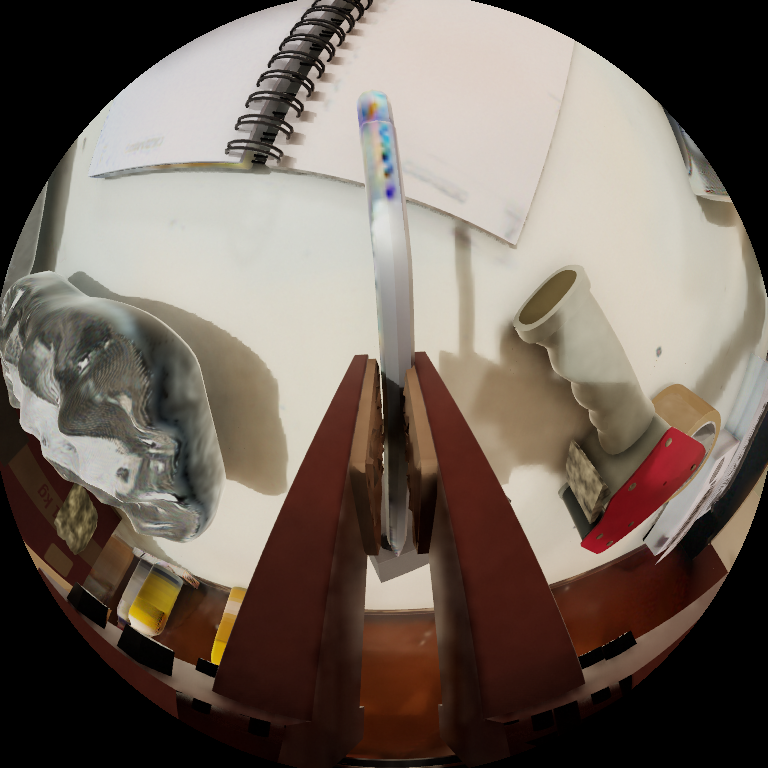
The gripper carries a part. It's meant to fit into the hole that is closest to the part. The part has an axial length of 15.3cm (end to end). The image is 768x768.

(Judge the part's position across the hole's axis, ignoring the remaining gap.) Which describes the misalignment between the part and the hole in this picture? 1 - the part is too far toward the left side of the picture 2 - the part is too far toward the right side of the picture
2
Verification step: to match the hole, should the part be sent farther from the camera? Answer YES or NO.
YES
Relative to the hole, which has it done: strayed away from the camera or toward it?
toward
